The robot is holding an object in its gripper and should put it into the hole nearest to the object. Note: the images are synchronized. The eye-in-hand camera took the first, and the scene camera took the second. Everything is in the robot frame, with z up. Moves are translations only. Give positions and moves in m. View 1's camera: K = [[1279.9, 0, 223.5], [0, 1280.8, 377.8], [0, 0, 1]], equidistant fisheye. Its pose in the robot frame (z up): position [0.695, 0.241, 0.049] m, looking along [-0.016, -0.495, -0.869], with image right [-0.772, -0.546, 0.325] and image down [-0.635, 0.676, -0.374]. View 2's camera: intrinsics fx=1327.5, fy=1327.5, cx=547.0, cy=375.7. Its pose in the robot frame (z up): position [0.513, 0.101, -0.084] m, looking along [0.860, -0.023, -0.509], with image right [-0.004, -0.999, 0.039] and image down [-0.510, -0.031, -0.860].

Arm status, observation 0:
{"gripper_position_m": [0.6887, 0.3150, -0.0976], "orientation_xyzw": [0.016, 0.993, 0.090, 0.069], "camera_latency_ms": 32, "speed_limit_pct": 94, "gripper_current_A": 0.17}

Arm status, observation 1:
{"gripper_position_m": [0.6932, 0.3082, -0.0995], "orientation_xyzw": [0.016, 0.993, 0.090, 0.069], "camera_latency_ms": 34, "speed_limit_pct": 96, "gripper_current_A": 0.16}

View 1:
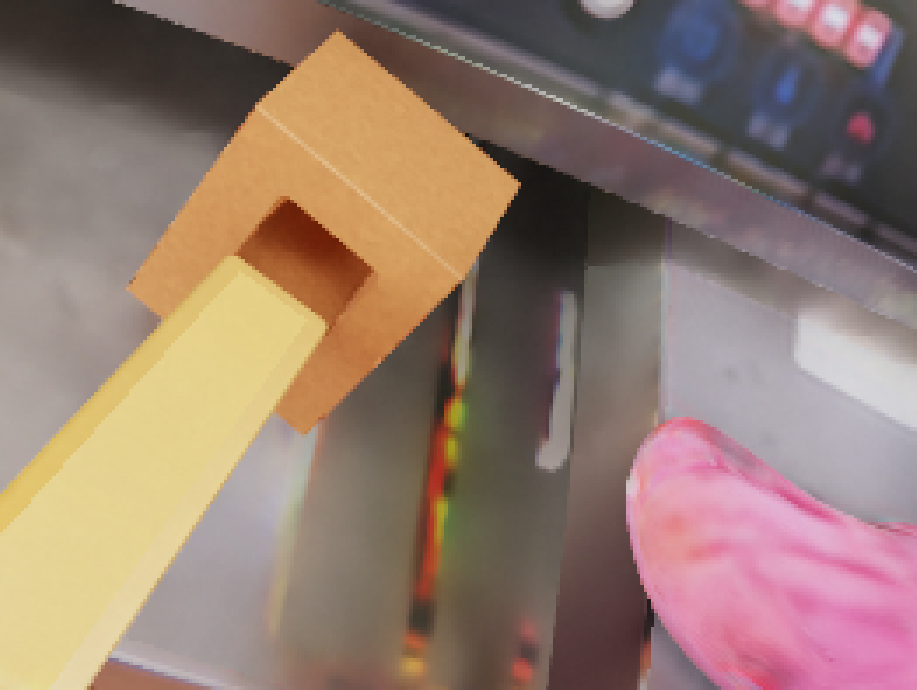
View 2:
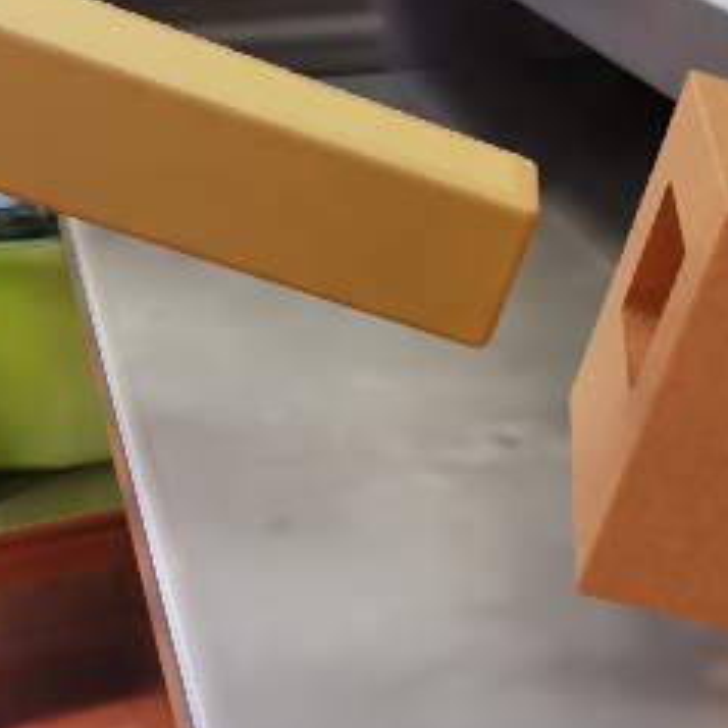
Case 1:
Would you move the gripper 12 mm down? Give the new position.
[0.6932, 0.3082, -0.1115]
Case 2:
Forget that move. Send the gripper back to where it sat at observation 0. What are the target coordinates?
[0.6887, 0.3150, -0.0976]
